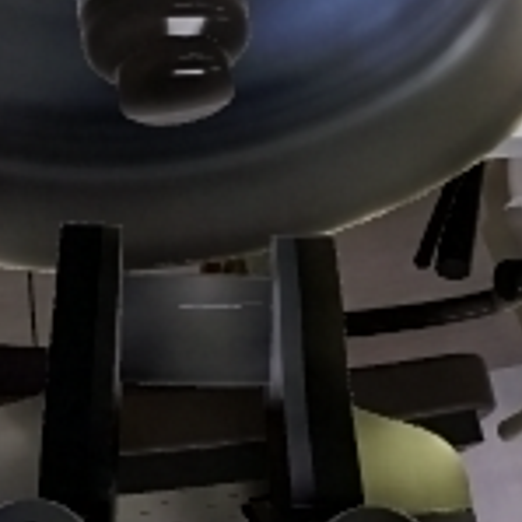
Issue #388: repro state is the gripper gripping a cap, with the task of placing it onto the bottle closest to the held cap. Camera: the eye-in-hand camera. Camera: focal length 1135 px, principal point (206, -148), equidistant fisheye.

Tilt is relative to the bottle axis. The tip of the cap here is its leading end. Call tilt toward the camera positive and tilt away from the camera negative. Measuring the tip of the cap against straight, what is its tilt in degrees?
+14°
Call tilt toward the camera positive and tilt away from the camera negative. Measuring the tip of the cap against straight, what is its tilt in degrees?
+14°
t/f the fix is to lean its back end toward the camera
true
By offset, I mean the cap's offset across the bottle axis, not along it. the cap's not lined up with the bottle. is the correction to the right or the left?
to the right
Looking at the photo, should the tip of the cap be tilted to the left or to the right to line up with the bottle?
To the left.
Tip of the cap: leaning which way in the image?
Right
